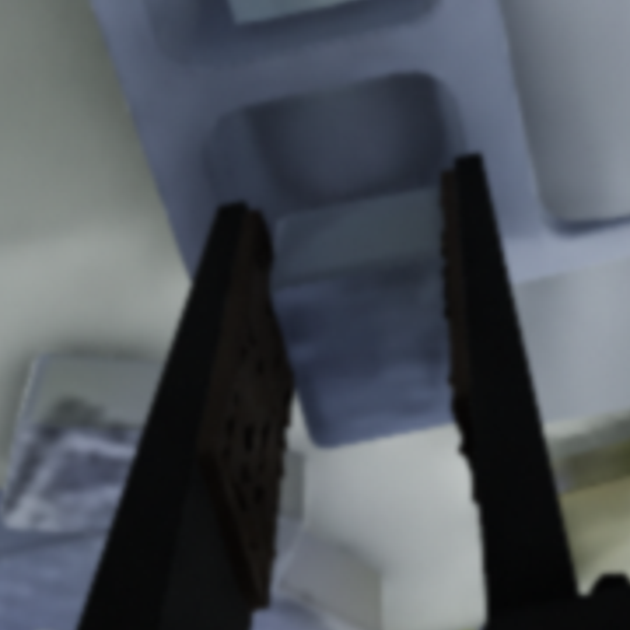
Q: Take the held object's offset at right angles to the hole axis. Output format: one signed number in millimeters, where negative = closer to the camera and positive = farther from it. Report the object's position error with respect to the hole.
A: 15
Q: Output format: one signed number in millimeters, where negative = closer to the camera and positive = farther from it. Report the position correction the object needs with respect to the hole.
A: -15
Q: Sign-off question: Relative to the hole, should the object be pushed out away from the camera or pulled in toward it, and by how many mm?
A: In toward the camera, 15 mm
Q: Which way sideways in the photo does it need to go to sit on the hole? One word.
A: left
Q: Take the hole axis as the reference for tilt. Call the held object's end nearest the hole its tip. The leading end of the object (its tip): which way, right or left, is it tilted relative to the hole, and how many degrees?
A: Right, 3°
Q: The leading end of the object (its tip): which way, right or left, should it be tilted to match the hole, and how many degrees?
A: Left, 3°
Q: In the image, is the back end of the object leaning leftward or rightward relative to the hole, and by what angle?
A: Leftward, 3°
